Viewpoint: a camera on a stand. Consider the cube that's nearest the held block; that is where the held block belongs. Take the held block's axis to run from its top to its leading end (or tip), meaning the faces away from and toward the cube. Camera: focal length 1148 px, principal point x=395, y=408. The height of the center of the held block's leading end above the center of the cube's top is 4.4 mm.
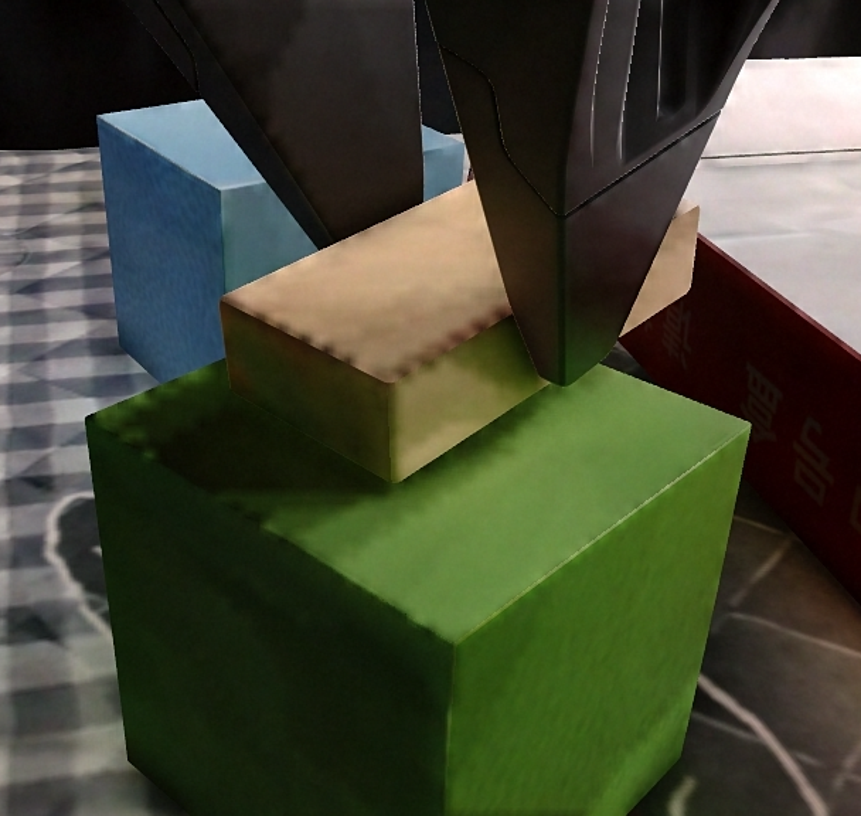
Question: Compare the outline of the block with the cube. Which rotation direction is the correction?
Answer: Counterclockwise
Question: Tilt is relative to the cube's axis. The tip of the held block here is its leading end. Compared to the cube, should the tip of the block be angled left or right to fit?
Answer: Left.
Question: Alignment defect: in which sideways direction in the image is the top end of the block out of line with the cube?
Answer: Left
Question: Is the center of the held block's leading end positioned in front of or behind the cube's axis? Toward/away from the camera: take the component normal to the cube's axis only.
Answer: behind
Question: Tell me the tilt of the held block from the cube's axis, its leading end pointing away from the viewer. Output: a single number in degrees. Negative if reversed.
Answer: 4
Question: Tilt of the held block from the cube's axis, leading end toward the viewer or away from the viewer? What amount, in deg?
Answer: away, 4 degrees
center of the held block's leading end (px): x=473, y=339
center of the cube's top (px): x=422, y=417
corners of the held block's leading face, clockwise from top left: x=226, y=393, x=529, y=233, x=693, y=292, x=394, y=489
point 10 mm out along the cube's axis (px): x=426, y=346
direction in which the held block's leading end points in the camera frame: [0.03, 0.83, 0.56]
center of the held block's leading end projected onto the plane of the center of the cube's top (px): x=471, y=368
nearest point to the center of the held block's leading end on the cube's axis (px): x=424, y=387
